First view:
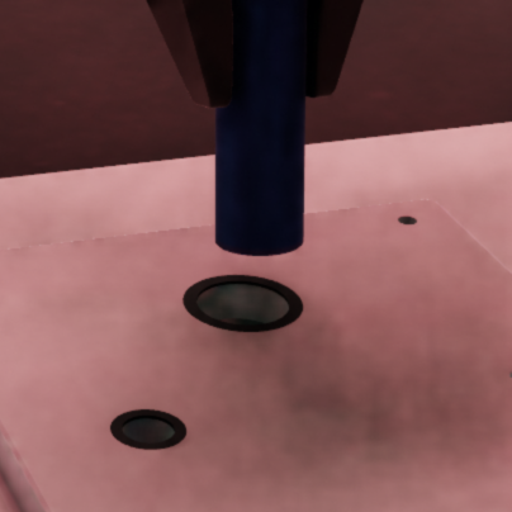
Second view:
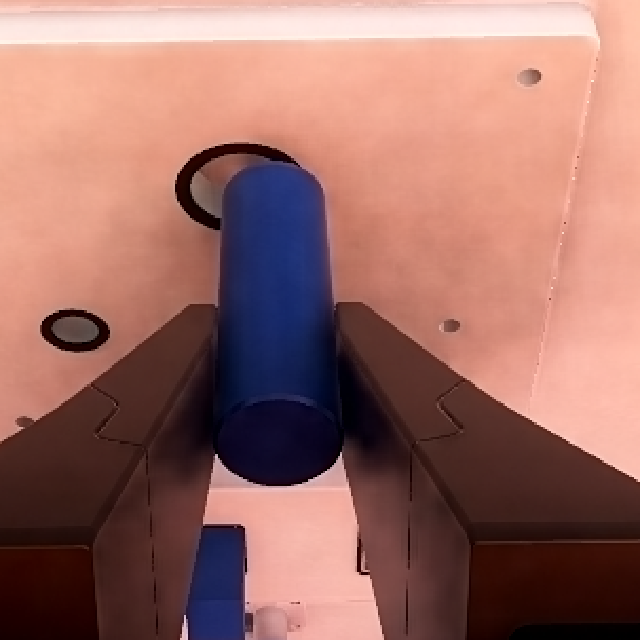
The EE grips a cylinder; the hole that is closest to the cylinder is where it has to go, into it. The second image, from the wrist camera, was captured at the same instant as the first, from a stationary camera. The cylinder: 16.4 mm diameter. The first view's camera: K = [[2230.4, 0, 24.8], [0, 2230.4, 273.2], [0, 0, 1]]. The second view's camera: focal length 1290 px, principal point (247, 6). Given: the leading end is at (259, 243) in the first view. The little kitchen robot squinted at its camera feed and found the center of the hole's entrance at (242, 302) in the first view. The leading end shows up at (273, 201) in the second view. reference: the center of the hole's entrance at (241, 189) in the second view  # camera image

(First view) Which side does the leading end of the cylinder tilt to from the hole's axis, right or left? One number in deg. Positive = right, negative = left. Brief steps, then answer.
Leading end at (259, 243)
30 mm back along its center line: (260, 86)
If it were straight, that would be at (270, 94)
The difference has a component of 10.9 px left
At about 5.55 px/mm, that's 10.9 / 5.55 = 2.0 mm
Its rear end leans asin(2.0 / 30) = 4° that way, so its leading end points right
Final answer: 4

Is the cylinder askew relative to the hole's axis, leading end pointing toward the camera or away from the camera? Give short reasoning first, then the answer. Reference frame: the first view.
If it were straight, the cylinder would be seen about 63° from end-on
It's seen about 72° from end-on
Its rear end leans 72 - 63 = 9° away from the camera, so its leading end points toward the camera
Final answer: toward

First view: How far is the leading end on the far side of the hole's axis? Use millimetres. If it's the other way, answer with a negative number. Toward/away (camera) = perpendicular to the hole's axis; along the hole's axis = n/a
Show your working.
The first view: leading end at (259, 243), hole at (242, 302)
The second view: leading end at (273, 201), hole at (241, 189)
Let g be the gap along the axis, d the offset away from the first view's camera, and s the offset to the right in the first view
s ≈ 2.2 mm
In the first view it looks 11.2 mm out along the axis: 0.88 g + 0.47 d = 11.2
In the second view it looks 1.7 mm out along the axis: 0.73 g - 0.63 d + 0.25 s = 1.7
Solving: g = 8.5 mm, d = 8.0 mm
Final answer: 8.0
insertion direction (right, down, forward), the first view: [-0.02, 0.89, 0.46]
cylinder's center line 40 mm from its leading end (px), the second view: (277, 390)
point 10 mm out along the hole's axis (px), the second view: (241, 236)
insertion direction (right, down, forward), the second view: [0.01, -0.63, 0.78]
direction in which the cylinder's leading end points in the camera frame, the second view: [0.01, -0.49, 0.87]
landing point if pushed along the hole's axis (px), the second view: (273, 162)
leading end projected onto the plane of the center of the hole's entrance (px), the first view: (256, 283)
